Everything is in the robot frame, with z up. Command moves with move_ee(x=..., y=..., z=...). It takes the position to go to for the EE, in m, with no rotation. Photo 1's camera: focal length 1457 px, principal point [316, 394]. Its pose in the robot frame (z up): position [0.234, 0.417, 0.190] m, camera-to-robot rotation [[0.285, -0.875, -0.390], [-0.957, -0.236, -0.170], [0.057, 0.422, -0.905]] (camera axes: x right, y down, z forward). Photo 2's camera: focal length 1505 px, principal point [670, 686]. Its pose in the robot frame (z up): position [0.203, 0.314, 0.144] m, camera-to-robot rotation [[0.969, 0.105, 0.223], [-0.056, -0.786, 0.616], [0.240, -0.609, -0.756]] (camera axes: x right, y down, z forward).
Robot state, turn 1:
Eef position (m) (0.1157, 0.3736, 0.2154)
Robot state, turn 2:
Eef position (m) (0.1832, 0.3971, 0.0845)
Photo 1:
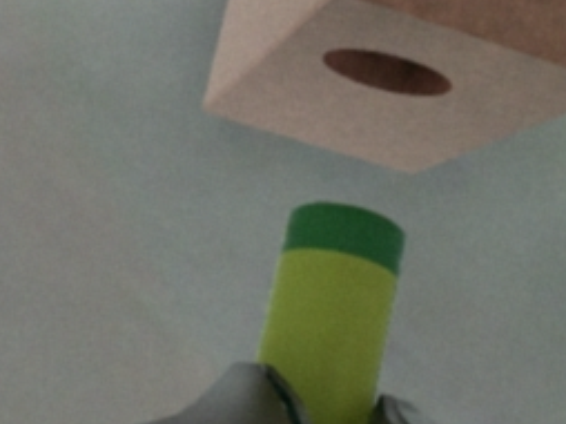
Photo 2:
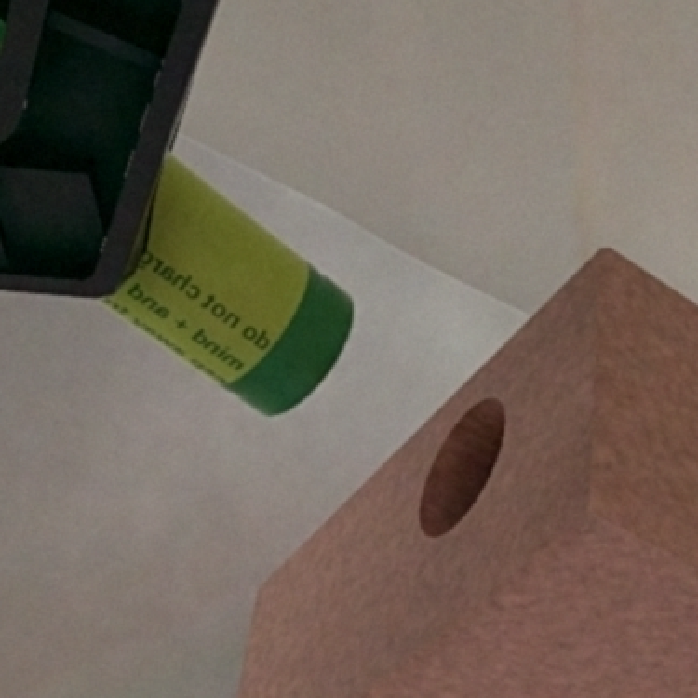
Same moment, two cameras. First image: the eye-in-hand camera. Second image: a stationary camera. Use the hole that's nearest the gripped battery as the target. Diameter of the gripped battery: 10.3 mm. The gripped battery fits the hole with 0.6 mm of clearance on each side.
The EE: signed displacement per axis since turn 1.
(0.0675, 0.0235, -0.1309)
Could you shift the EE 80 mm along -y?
move_ee(x=0.1832, y=0.3171, z=0.0845)
